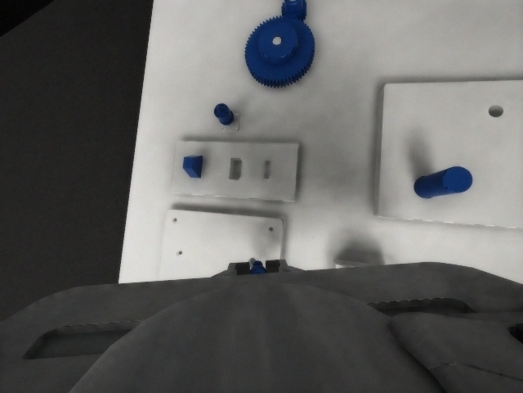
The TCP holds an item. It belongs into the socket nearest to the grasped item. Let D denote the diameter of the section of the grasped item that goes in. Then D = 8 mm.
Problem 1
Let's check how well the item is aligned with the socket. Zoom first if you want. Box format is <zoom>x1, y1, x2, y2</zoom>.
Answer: <zoom>210, 220, 310, 320</zoom>
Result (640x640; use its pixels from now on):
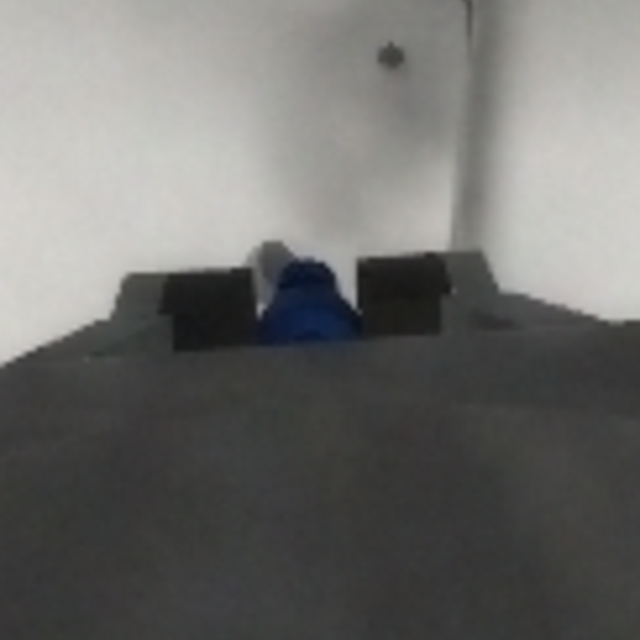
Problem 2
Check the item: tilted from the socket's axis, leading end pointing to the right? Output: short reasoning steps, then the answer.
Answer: Leading end at (307, 288)
20 mm back along its center line: (309, 339)
If it were straight, that would be at (270, 325)
The difference has a component of 37.9 px to the right
At about 8.68 px/mm, that's 37.9 / 8.68 = 4.4 mm
Its rear end leans asin(4.4 / 20) = 13° that way, so its leading end points to the left
So: no
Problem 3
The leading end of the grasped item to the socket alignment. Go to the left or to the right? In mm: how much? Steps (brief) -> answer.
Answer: Leading end at (307, 288), socket at (271, 273)
Gap along the axis ≈ 9.1 mm
Pushed straight in, it lands at (321, 274)
Its miss has a component of 49.6 px to the right
Scale that way ≈ 7.39 px/mm
Offset = 49.6 / 7.39 = 6.7 mm
So: left, 6.7 mm
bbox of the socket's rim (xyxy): [242, 242, 301, 305]
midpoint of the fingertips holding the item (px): (308, 323)
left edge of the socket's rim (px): (241, 272)
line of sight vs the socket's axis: 17°
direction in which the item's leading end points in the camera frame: [-0.03, 0.01, 1.00]
